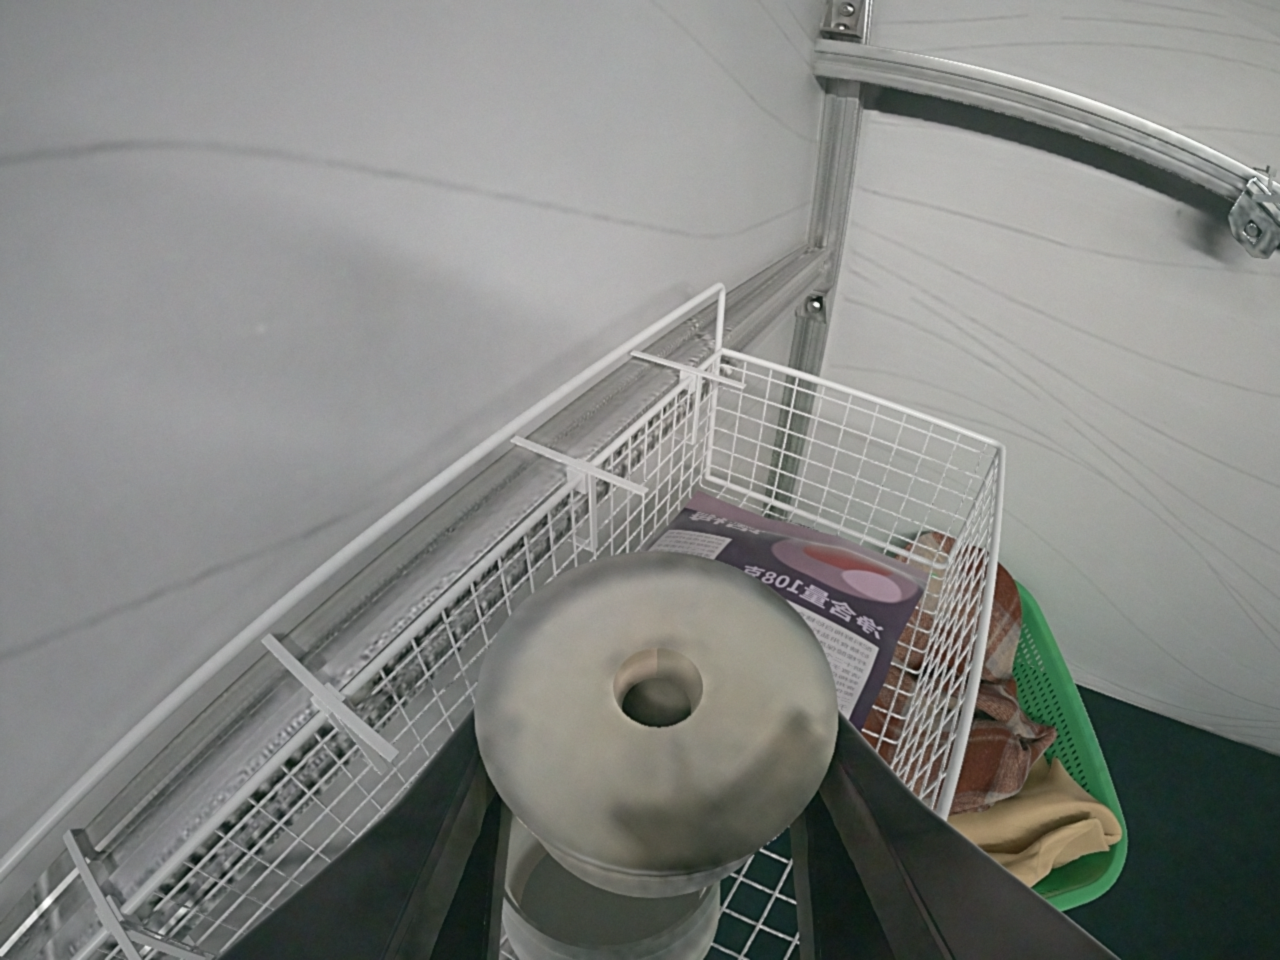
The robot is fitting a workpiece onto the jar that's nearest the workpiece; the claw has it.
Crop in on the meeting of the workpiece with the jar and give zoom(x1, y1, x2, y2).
zoom(410, 360, 1010, 960)
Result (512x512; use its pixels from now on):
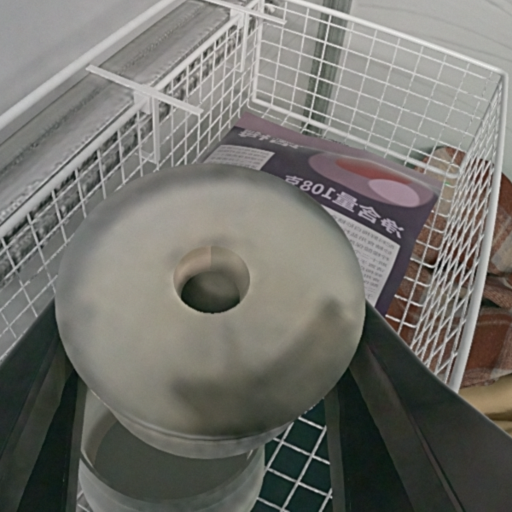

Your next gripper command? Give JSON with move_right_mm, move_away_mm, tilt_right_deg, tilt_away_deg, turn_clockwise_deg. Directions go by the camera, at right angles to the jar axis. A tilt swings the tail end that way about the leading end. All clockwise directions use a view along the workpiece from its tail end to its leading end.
{"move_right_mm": -9.2, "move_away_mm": -10.4, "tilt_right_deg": 1, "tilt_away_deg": 6, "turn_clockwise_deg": 0}
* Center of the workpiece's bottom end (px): (206, 347)
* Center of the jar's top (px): (165, 408)
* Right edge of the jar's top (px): (267, 406)
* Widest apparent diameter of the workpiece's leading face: 227 px
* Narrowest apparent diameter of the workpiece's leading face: 207 px
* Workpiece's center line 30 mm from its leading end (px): (210, 294)
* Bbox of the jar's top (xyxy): [66, 323, 266, 503]
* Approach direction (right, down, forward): [-0.02, 0.78, 0.62]
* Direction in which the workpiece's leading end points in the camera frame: [0.00, 0.71, 0.70]

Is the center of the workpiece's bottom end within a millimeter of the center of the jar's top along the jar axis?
No
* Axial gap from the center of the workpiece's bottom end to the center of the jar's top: 12.7 mm
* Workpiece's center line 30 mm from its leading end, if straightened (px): (212, 277)
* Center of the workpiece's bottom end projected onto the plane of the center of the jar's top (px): (205, 368)
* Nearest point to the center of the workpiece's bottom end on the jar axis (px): (163, 391)
